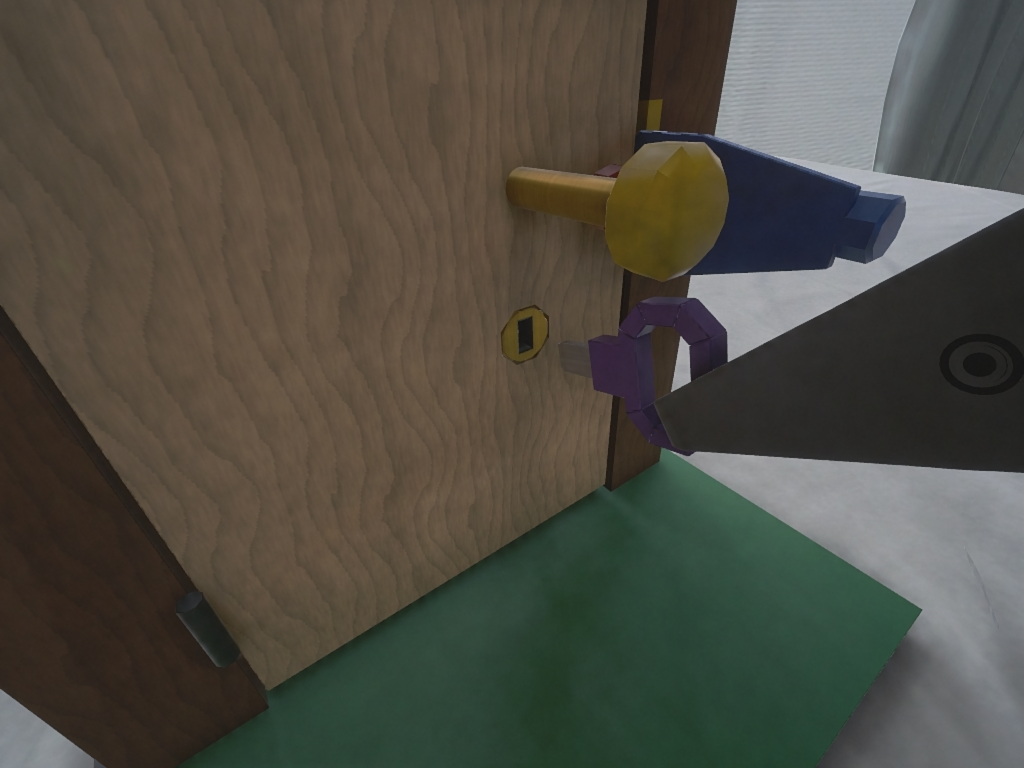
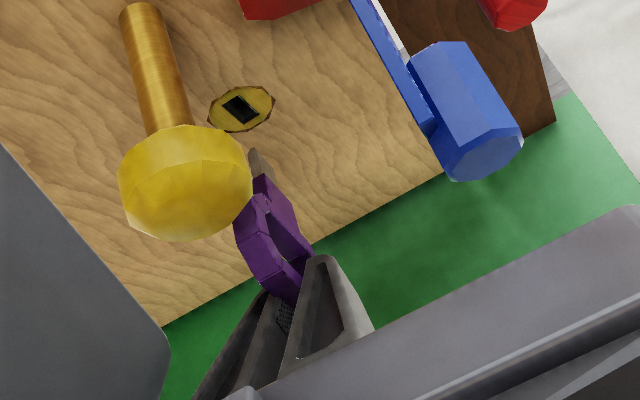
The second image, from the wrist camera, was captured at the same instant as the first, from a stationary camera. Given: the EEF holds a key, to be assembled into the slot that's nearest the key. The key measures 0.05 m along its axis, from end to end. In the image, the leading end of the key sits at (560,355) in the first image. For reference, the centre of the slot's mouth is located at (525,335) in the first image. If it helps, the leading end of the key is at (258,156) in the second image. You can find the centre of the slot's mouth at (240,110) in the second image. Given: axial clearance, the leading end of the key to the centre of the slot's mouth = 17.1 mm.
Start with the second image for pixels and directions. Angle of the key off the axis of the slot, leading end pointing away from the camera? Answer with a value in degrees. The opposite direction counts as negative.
15
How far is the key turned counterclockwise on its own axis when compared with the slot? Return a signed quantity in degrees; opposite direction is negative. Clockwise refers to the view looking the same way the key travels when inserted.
0
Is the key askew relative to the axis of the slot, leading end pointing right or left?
Right
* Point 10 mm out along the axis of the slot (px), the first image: (544,346)
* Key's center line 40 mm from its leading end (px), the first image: (678,378)
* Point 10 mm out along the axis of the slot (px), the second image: (250,137)
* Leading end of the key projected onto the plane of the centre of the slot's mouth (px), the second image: (241,109)
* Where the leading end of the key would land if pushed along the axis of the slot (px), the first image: (526,334)
